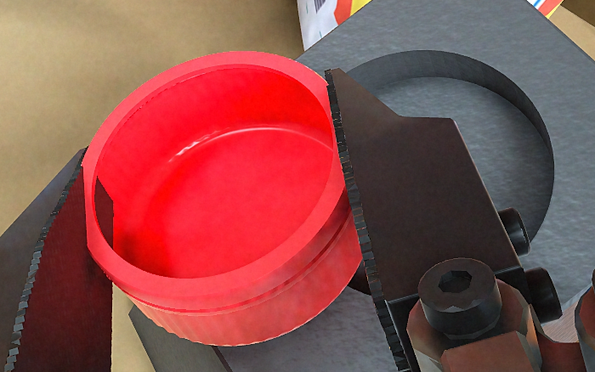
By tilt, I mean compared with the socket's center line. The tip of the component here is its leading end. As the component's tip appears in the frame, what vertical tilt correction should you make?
Tip tilted up
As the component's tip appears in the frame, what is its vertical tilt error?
Tip tilted down
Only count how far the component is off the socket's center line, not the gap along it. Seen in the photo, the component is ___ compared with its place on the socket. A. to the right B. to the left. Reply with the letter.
B
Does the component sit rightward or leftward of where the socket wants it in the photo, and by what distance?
Leftward, 22.9 mm
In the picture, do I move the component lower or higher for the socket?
Move it higher in the picture.
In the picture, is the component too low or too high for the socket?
It's too low in the picture.
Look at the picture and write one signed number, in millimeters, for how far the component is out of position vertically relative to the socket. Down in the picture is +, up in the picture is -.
+13.5 mm
